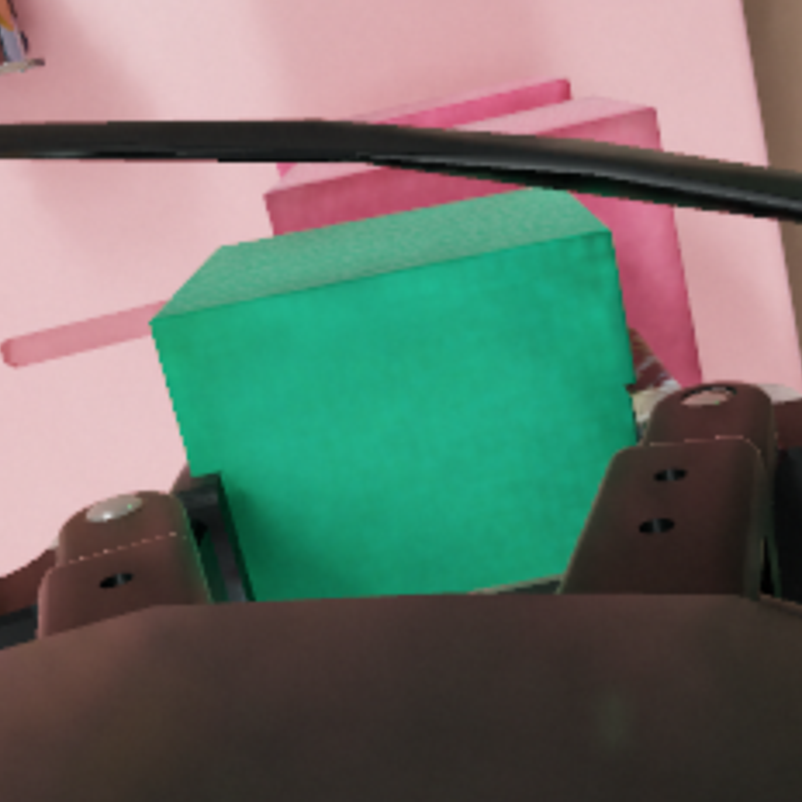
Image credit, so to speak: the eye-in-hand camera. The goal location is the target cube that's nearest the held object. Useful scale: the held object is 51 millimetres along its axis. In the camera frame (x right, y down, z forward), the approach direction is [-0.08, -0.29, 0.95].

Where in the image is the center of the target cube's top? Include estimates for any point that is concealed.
(502, 344)
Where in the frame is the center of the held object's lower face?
(423, 376)
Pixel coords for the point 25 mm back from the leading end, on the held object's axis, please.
(426, 425)
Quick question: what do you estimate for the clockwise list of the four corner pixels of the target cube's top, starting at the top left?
(260, 193), (658, 104), (722, 481), (361, 563)
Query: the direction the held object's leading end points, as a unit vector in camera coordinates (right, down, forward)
[-0.09, -0.29, 0.95]
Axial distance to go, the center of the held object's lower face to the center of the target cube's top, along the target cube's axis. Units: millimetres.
Unclear when looking along the axis: roughly 0 to 21 mm. A side view would settle it.
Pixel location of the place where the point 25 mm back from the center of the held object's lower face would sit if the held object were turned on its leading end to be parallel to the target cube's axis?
(423, 425)
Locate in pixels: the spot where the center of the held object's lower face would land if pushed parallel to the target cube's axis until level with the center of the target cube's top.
(423, 359)
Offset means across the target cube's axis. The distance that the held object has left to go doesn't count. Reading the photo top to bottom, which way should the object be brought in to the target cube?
Toward the top
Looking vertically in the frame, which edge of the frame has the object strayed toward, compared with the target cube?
The bottom edge
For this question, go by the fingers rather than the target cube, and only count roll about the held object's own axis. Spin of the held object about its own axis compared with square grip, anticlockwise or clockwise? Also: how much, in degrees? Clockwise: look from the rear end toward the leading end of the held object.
clockwise, 1.1°
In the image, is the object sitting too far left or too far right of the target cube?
Left
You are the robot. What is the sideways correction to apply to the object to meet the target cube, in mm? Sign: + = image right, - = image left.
+12 mm
